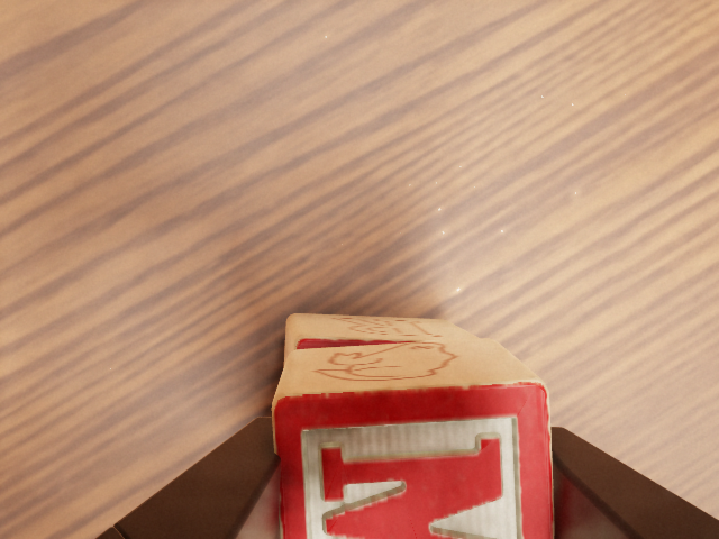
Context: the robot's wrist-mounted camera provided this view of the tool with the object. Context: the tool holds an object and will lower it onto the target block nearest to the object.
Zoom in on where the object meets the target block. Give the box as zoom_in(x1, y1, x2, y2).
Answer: zoom_in(230, 189, 580, 539)
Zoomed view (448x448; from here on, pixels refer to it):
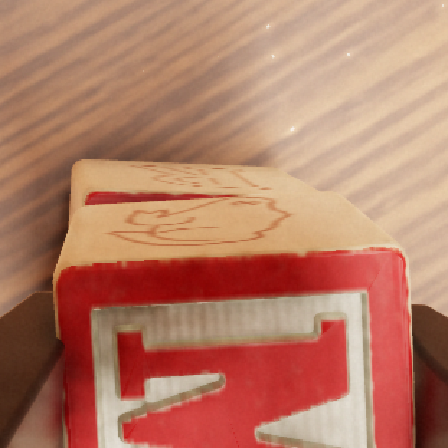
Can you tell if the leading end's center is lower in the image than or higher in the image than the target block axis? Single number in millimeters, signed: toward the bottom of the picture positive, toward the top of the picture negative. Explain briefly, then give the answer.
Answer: Leading end at (215, 330), target block at (206, 321)
Gap along the axis ≈ 4.6 mm
Pushed straight on, it lands at (208, 319)
Its miss has a component of 2.0 px toward the top of the picture
Scale that way ≈ 8.54 px/mm
Offset = 2.0 / 8.54 = 0.2 mm
So: -0.2
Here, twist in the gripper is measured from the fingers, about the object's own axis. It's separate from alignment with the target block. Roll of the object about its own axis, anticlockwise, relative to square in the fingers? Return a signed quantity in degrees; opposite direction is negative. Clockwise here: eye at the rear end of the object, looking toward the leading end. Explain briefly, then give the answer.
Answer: Across its leading end, its midline runs from (80, 338) to (349, 322)
Square in the fingers, that would run from (80, 326) to (349, 334)
So it's rolled about 5° anticlockwise
So: 5
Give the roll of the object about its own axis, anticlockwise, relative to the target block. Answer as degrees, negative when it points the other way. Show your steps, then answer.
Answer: Across its leading end, its midline runs from (80, 338) to (349, 322)
Matched to the target block, that would run from (80, 323) to (349, 336)
So it's rolled about 6° anticlockwise
So: 6
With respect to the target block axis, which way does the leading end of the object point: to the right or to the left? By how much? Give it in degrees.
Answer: right, 6 degrees
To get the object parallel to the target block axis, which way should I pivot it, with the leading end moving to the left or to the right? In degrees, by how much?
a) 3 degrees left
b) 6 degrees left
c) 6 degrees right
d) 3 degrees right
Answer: b
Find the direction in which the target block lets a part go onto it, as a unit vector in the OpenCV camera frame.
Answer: [-0.13, -0.06, 0.99]
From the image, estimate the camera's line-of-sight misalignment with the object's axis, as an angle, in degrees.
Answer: 16 degrees
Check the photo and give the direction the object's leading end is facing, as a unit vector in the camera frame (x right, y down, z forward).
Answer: [-0.03, -0.07, 1.00]
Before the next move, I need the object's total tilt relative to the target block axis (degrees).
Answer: 6 degrees
